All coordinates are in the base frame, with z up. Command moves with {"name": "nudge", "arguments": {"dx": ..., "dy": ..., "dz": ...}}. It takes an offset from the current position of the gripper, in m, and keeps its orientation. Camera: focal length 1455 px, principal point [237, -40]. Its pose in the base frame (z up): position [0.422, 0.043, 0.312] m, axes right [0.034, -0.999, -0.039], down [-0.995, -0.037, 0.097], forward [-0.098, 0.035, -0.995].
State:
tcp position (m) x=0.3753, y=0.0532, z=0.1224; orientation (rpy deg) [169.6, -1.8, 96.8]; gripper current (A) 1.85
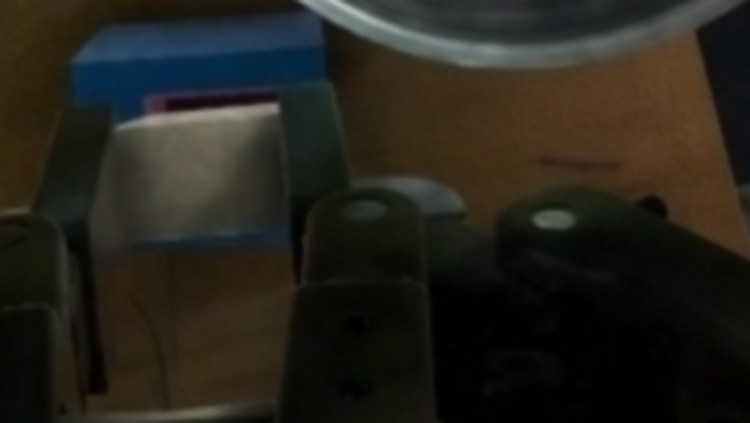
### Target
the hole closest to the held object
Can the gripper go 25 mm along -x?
{"name": "nudge", "arguments": {"dx": -0.0250, "dy": 0.0000, "dz": 0.0000}}
